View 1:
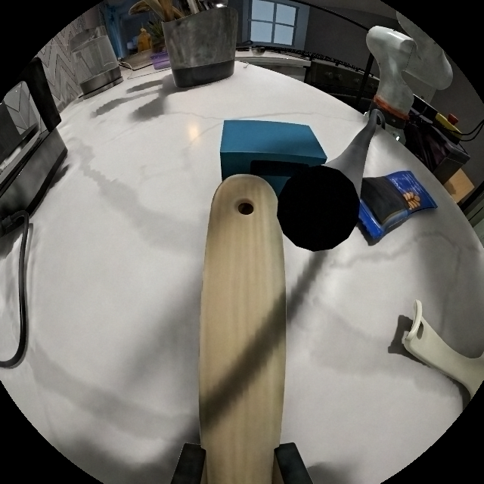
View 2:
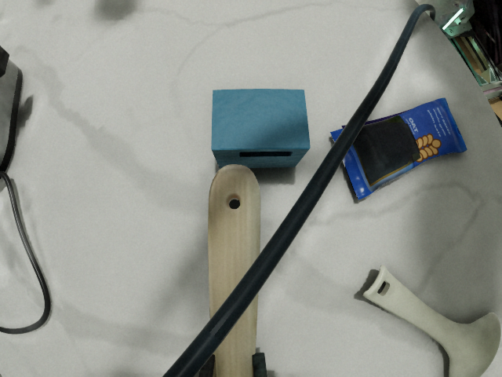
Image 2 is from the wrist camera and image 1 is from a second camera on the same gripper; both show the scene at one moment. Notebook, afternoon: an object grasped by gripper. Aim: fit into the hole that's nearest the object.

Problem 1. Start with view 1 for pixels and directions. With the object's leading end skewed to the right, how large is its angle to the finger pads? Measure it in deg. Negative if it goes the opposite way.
2
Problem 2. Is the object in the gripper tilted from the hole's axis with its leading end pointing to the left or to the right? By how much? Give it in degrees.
3° right
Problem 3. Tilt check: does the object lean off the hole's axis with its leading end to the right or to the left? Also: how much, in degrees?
3° right
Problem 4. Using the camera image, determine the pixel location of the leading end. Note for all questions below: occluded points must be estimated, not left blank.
(246, 179)
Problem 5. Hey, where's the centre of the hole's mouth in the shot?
(279, 169)
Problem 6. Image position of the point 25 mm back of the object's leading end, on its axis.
(244, 223)
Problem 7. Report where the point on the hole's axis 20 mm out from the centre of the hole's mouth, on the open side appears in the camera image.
(286, 199)
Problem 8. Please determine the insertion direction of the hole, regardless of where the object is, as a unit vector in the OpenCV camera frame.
[-0.02, -0.87, 0.49]
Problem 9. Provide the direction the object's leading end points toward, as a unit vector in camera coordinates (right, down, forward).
[0.04, -0.88, 0.47]
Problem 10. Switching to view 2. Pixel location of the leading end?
(235, 165)
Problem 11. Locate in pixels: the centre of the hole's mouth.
(265, 154)
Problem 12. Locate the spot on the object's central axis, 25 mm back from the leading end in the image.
(234, 211)
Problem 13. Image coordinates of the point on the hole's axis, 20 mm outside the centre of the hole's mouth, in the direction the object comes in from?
(267, 190)
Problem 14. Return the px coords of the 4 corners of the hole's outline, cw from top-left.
(238, 152), (293, 151), (290, 156), (239, 157)
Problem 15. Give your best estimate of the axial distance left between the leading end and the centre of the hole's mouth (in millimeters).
5.1
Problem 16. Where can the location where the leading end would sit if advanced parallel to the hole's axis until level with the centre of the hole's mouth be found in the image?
(235, 156)
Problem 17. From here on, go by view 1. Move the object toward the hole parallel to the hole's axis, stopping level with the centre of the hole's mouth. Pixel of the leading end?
(245, 172)
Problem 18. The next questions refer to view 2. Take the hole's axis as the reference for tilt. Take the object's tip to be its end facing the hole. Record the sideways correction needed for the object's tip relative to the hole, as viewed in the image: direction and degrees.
Left, 3°
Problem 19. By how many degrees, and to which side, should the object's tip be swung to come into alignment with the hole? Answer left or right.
3 degrees, left
